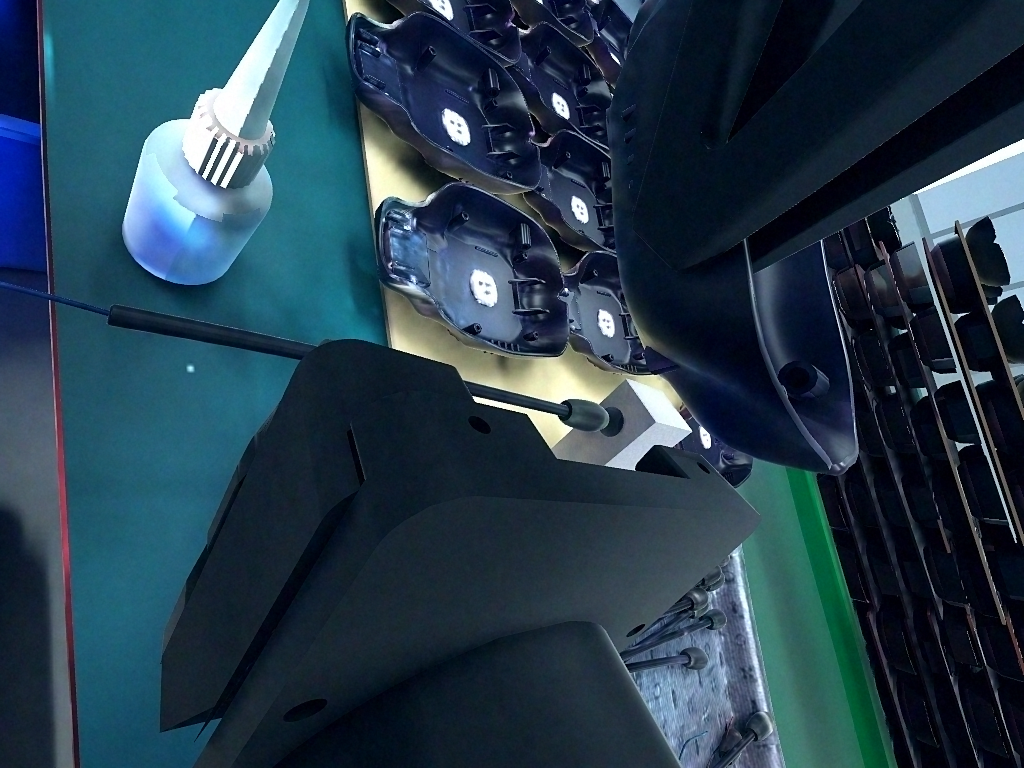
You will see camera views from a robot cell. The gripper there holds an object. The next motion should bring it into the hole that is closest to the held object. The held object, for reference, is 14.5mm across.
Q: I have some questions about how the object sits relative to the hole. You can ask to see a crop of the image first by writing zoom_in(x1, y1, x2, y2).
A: zoom_in(530, 320, 680, 470)
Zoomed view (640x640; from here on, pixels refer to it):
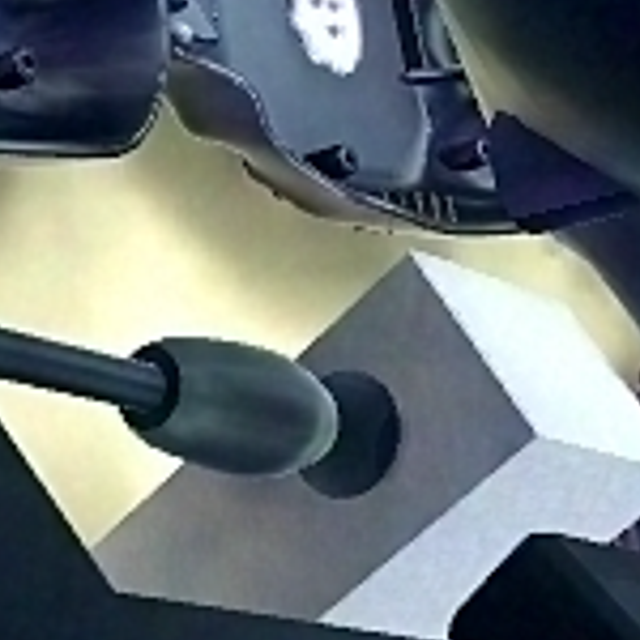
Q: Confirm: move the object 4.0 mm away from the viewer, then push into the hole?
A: Yes. It's already straight, so go ahead.
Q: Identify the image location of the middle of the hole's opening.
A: (344, 433)
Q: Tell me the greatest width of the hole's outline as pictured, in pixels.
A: 129 px
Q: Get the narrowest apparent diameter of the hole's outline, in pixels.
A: 108 px
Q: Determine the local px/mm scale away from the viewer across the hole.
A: 7.0
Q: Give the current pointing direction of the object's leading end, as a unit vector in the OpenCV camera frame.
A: [0.72, 0.18, 0.67]
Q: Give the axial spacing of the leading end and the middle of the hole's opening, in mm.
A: 13.9 mm
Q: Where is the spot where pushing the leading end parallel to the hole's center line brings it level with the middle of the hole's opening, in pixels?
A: (372, 439)
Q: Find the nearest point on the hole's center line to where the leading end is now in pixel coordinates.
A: (275, 418)
